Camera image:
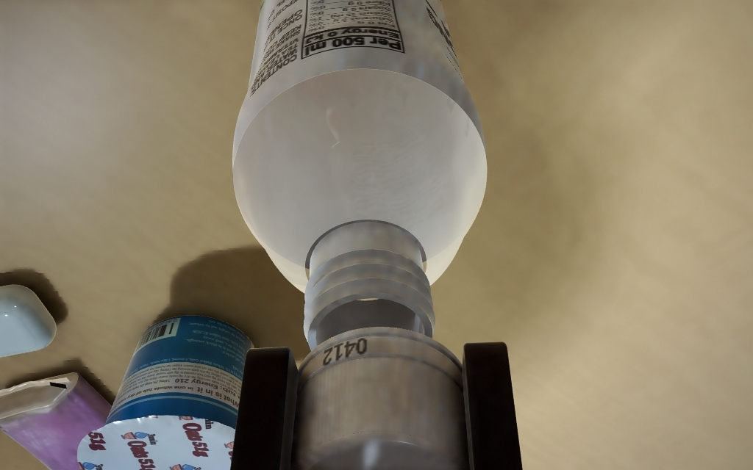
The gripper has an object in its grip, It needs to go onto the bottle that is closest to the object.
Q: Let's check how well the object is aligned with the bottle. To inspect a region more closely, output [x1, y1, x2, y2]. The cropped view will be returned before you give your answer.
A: [250, 210, 510, 470]
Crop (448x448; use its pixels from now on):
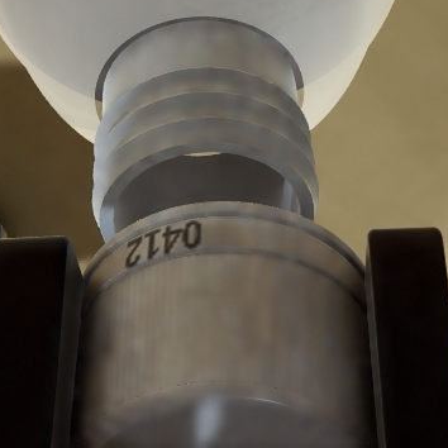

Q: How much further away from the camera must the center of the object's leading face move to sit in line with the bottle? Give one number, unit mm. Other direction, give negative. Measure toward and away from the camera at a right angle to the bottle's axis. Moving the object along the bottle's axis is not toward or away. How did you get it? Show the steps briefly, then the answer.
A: Leading end at [226, 311], bottle at [207, 219]
Gap along the axis ≈ 13.3 mm
Pushed straight on, it lands at [220, 219]
Its miss has a component of 0.8 px away from the camera
Scale that way ≈ 5.86 px/mm
Offset = 0.8 / 5.86 = 0.1 mm
So: -0.1

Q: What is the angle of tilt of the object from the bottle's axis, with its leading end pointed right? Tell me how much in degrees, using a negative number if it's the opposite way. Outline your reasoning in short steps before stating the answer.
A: Leading end at [226, 311]
10 mm back along its center line: [225, 385]
If it were straight, that would be at [232, 389]
The difference has a component of 6.5 px left
At about 9.84 px/mm, that's 6.5 / 9.84 = 0.7 mm
Its tail end leans asin(0.7 / 10) = 4° that way, so its leading end points right
So: 4

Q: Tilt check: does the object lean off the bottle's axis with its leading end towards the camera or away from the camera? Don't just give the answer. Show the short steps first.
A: If it were straight, the object would be seen about 52° from end-on
It's seen about 47° from end-on
Its tail end leans 52 - 47 = 5° towards the camera, so its leading end points away from the camera
So: Away

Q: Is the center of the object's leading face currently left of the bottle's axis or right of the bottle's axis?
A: Right

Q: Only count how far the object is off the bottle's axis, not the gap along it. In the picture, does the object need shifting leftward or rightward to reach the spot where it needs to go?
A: It needs shifting leftward.

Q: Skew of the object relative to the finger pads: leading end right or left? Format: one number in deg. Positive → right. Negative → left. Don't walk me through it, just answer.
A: 0

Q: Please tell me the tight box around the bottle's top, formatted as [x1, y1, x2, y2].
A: [99, 142, 314, 288]

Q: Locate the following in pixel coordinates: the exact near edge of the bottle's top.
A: [201, 140]

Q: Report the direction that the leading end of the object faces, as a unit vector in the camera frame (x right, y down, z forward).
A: [0.02, -0.57, 0.82]

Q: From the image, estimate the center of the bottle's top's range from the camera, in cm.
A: 14.6 cm

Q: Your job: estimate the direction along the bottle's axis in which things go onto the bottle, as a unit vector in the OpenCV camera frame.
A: [-0.05, -0.64, 0.77]

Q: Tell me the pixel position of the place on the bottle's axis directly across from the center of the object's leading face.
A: [212, 311]
